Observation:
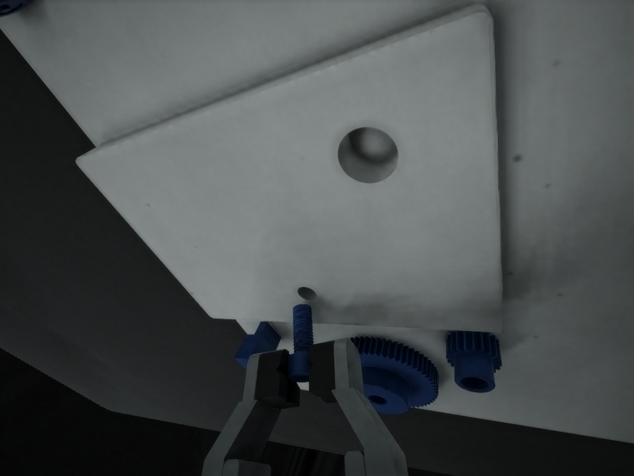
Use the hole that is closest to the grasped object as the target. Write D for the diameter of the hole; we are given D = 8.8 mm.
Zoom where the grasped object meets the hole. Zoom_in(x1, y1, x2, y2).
zoom_in(230, 270, 370, 410)
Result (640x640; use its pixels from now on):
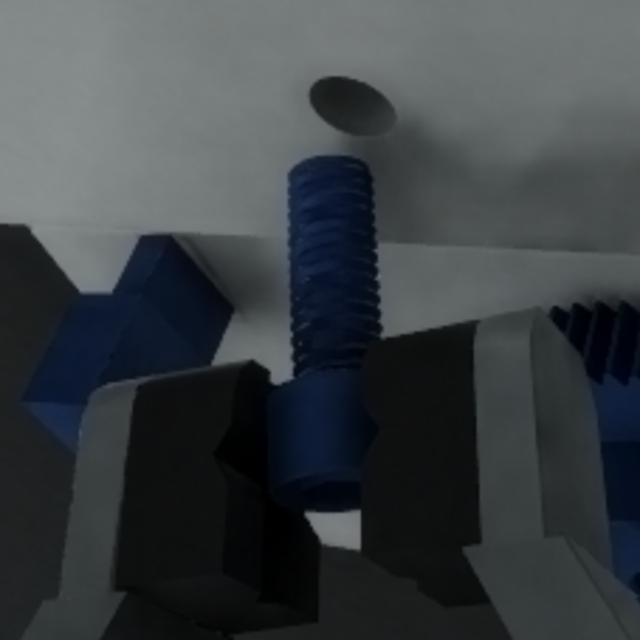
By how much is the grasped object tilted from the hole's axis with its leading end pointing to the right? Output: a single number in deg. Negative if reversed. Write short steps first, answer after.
Leading end at [330, 174]
20 mm back along its center line: [341, 386]
If it were straight, that would be at [252, 362]
The difference has a component of 91.7 px to the right
At about 11.62 px/mm, that's 91.7 / 11.62 = 7.9 mm
Its back end leans asin(7.9 / 20) = 23° that way, so its leading end points to the left
So: -23
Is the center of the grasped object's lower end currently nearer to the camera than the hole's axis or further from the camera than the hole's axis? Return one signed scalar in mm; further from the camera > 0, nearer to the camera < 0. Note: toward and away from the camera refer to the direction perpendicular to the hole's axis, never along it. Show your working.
Leading end at [330, 174], hole at [352, 108]
Gap along the axis ≈ 6.7 mm
Pushed straight in, it lands at [352, 119]
Its miss has a component of 9.4 px further from the camera
Scale that way ≈ 5.81 px/mm
Offset = 9.4 / 5.81 = 1.6 mm
So: 1.6
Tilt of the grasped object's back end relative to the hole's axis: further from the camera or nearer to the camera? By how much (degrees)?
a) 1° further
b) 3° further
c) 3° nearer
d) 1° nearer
b
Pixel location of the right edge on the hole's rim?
[394, 126]
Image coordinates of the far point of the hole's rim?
[342, 132]
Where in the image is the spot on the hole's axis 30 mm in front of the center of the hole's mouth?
[236, 388]
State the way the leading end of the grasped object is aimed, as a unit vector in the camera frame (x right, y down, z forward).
[-0.08, -0.78, 0.63]
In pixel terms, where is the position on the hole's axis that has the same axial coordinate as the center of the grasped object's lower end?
[329, 163]
